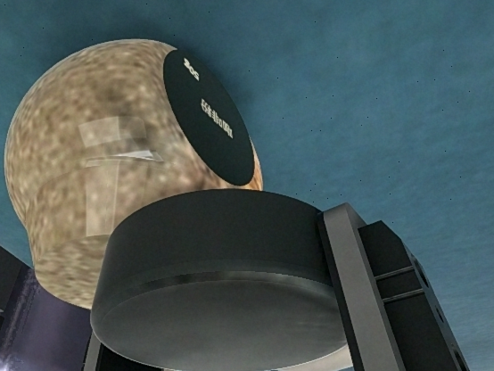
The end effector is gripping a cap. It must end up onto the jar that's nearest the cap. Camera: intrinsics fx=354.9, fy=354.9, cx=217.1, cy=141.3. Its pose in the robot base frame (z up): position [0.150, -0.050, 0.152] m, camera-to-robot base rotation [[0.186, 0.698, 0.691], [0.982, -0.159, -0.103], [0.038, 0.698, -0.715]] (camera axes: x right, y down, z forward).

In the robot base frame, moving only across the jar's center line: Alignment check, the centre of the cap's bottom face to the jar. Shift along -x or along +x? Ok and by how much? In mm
+x, 8 mm

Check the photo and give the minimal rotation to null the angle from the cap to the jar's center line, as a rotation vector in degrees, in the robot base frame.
[-1, 1, 0]

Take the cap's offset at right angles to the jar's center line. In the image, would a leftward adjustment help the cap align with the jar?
Yes

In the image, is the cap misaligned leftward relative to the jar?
No

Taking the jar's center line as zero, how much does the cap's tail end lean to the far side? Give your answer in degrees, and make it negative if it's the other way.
-1

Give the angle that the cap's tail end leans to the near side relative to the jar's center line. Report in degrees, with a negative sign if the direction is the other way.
1

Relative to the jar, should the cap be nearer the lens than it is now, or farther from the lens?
Farther

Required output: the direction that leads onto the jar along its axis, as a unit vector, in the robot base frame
[0.00, 0.00, -1.00]

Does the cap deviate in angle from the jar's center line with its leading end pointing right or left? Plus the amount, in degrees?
Right, 2 degrees

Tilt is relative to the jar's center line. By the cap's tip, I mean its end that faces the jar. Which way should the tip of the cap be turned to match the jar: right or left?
Left

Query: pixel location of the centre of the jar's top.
(128, 280)

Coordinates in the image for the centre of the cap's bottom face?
(226, 262)

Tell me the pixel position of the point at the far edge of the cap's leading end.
(214, 309)

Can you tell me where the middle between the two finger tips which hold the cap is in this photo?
(225, 272)

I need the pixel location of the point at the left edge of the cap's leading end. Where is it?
(107, 257)

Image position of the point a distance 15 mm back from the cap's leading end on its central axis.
(227, 318)

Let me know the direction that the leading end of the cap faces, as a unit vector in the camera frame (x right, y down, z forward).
[-0.01, -0.68, 0.73]

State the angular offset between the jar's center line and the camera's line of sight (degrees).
66 degrees

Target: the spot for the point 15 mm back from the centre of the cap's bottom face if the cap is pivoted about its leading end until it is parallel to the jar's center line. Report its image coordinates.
(229, 318)

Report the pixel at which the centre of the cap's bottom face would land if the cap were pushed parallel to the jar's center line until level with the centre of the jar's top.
(225, 255)
